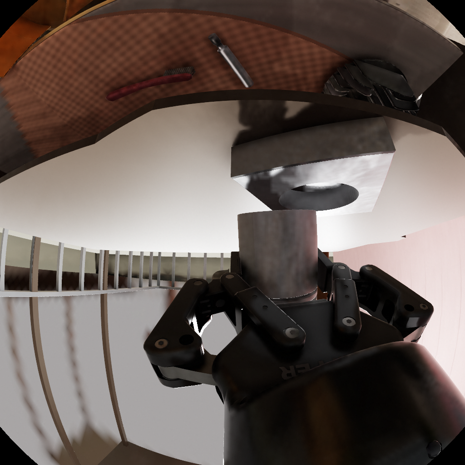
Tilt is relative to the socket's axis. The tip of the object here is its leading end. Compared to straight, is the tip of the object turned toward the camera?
Yes

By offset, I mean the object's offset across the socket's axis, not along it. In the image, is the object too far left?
Yes

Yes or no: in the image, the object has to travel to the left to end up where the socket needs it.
No
